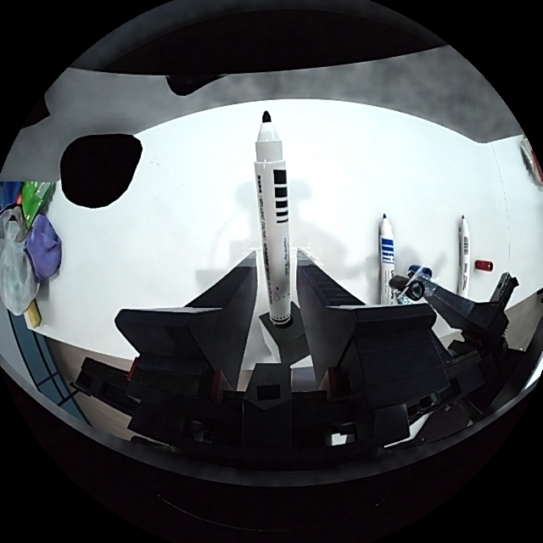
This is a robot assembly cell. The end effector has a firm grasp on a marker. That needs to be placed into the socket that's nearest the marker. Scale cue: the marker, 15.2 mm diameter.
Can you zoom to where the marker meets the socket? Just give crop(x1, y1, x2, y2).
crop(230, 250, 350, 370)
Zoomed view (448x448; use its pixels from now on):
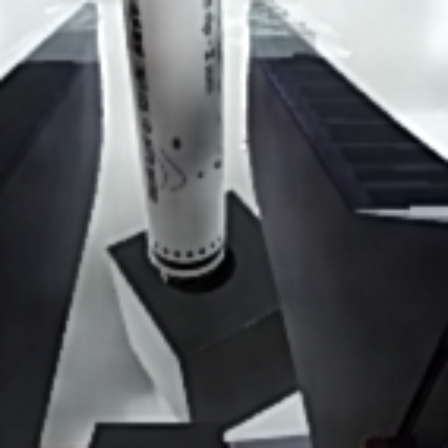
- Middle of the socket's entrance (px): (198, 264)
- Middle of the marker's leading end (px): (187, 261)
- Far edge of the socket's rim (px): (194, 237)
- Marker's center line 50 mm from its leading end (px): (176, 68)
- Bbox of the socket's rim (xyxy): [161, 237, 235, 293]
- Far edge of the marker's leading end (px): (184, 237)
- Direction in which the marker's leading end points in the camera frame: [0.07, 0.78, 0.62]
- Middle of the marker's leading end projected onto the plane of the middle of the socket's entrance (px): (192, 295)
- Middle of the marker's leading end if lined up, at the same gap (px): (193, 229)
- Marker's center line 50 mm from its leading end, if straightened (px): (157, 58)

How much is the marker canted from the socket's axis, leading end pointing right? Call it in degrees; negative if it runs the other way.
-3

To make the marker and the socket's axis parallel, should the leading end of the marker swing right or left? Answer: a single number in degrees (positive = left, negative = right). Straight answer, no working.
-3

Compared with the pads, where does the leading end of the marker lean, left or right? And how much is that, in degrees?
Right, 1°

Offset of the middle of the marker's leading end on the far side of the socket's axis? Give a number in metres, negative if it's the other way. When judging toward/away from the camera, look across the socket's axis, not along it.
-0.0087

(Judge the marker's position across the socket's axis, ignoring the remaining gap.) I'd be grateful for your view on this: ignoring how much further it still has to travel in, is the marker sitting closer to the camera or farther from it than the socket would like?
closer

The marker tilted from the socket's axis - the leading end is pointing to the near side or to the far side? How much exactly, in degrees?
Far side, 4°

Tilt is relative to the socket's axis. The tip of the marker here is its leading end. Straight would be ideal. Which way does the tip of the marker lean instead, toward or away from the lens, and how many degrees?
Away from the lens, 4°
